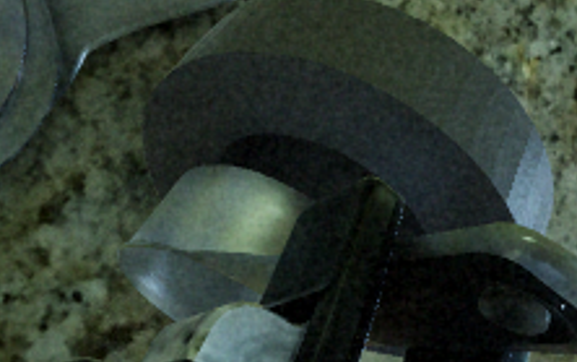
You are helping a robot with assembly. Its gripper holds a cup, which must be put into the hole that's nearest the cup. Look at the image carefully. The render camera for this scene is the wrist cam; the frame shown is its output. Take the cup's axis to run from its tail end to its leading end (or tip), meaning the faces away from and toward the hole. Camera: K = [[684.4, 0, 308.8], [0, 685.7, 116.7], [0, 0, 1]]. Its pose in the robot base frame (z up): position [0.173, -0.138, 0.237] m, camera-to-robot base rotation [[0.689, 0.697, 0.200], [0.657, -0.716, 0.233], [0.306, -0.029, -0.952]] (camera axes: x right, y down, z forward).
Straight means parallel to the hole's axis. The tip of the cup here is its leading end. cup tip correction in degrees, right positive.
4
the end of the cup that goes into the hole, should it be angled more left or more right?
right
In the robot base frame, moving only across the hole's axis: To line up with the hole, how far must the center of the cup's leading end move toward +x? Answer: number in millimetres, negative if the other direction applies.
8
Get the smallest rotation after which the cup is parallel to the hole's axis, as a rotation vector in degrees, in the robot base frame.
[-7, -3, -6]
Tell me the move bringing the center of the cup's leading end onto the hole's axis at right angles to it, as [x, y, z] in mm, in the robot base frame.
[7.6, 1.7, 3.2]
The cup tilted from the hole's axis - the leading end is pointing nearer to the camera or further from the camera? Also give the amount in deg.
nearer, 9 deg
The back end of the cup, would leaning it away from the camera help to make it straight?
No
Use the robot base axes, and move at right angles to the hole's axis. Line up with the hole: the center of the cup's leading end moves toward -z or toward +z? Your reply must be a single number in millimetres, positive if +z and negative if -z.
3
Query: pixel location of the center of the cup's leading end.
(275, 228)
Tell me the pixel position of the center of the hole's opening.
(315, 227)
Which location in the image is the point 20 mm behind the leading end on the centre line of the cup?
(237, 297)
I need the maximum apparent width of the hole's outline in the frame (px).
244 px
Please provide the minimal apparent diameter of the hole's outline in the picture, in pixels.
136 px
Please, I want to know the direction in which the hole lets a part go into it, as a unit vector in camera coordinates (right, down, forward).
[0.44, -0.62, 0.65]
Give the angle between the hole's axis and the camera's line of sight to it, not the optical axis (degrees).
57 deg
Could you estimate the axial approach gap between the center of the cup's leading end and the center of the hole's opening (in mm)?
6 mm
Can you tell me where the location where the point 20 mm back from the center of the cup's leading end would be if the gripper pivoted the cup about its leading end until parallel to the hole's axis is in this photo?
(235, 290)
